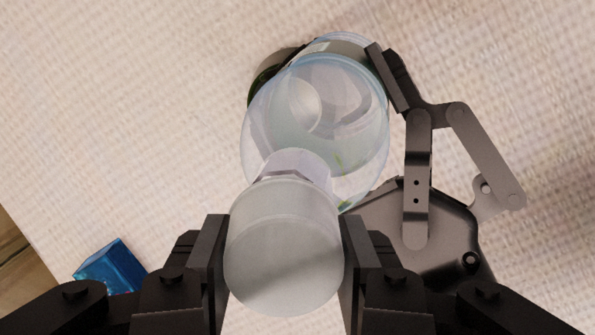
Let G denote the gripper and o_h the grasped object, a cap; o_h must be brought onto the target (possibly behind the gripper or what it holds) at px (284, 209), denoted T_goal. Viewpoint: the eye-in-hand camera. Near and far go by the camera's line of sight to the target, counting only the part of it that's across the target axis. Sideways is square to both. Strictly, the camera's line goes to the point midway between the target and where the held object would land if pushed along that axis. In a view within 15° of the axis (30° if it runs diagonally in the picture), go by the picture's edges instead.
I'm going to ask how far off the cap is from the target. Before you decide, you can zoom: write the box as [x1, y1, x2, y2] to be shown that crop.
[210, 120, 410, 320]
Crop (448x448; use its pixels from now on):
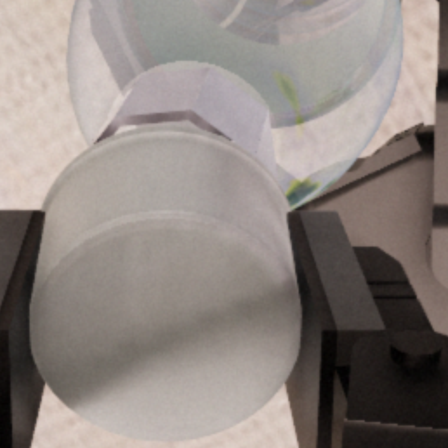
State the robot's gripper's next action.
Swing the cap's back end 11 degrees left, pivoting on its leading end. Shift the cap 1.8 mm left and 3.1 mm towards the camera. Then push it straight on.
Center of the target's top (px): [167, 200]
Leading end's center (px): [166, 240]
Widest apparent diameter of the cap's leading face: 258 px
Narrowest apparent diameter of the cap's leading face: 222 px
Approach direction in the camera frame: [0.16, -0.35, 0.92]
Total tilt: 11 degrees
